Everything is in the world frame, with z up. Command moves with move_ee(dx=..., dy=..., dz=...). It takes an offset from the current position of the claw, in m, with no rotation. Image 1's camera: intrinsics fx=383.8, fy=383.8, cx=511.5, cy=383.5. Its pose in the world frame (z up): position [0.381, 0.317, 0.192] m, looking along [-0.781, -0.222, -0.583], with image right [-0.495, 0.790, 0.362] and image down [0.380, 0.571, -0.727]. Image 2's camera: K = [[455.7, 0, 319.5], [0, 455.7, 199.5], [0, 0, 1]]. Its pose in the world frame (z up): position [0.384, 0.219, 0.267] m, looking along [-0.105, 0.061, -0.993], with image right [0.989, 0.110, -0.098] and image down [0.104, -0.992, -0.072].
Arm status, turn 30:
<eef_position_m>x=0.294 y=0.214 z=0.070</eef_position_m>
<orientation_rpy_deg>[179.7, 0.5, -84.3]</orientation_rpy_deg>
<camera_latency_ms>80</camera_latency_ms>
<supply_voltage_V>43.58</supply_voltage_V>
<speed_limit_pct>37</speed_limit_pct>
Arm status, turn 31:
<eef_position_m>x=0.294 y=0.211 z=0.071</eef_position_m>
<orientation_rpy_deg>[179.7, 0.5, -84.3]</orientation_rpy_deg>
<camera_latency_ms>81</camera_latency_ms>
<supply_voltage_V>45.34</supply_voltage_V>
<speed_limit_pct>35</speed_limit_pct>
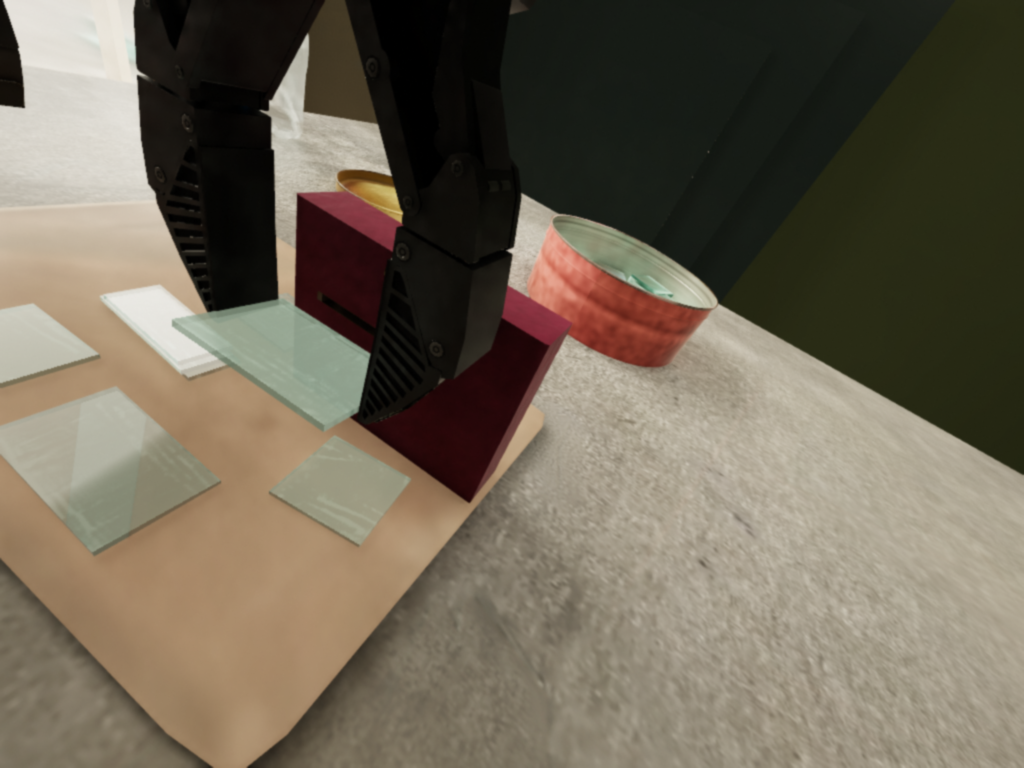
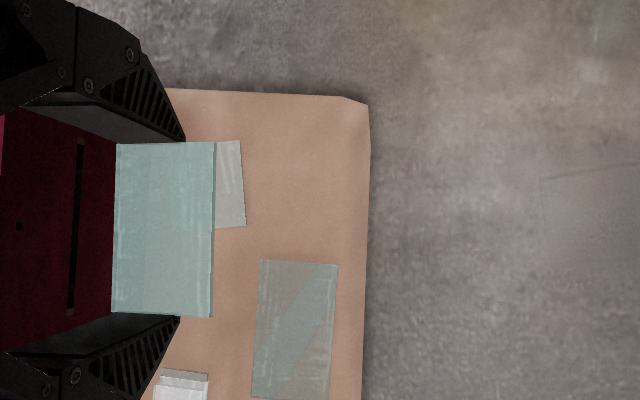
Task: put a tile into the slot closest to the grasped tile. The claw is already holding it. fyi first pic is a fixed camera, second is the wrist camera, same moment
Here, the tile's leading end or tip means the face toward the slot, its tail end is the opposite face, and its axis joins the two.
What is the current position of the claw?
x=0.294 y=0.211 z=0.071
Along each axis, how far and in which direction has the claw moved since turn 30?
x=0.000 y=-0.003 z=0.001
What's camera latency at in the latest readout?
81 ms
